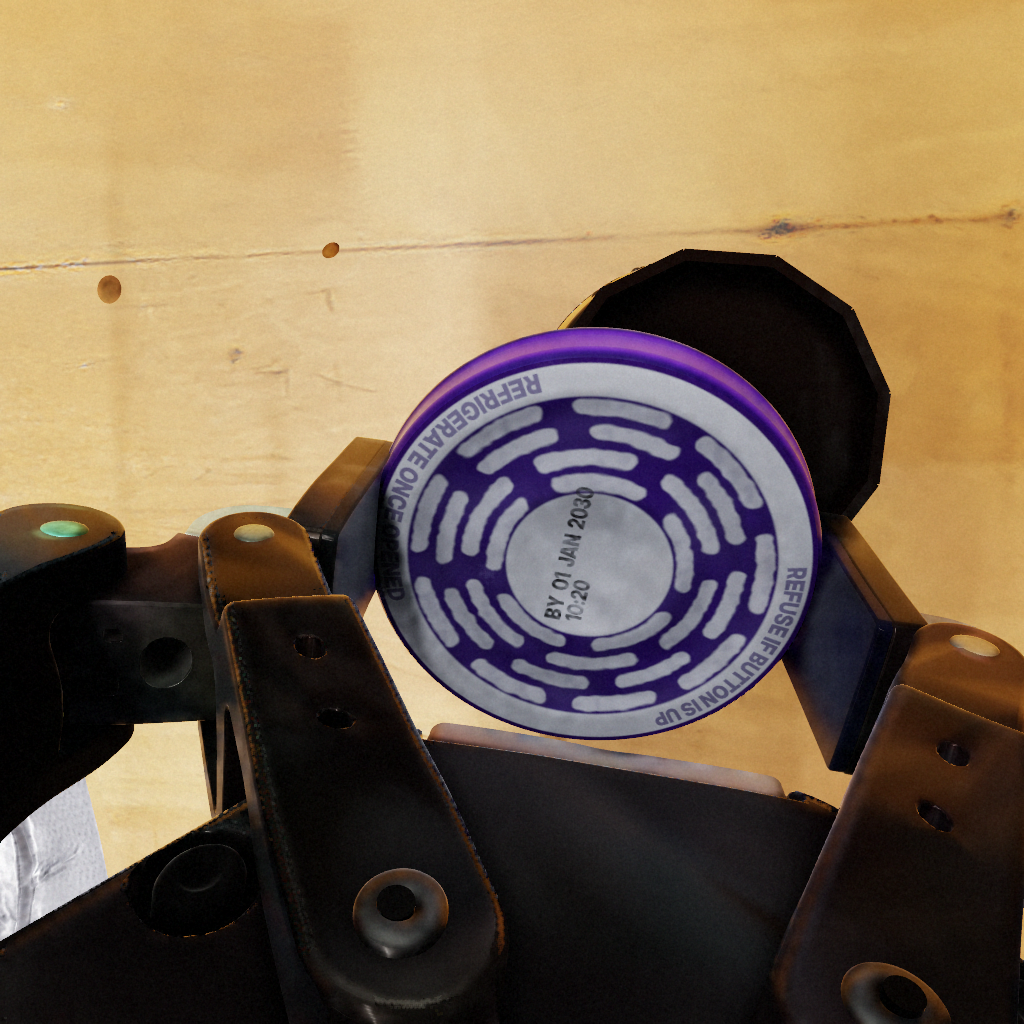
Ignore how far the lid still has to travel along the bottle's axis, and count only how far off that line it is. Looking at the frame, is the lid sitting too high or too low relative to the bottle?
Too low
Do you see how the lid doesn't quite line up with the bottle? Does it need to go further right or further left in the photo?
It needs to go further right.
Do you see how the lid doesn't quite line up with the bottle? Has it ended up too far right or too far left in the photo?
It's ended up too far left.
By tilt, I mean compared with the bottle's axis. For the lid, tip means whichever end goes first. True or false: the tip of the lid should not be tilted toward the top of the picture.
True
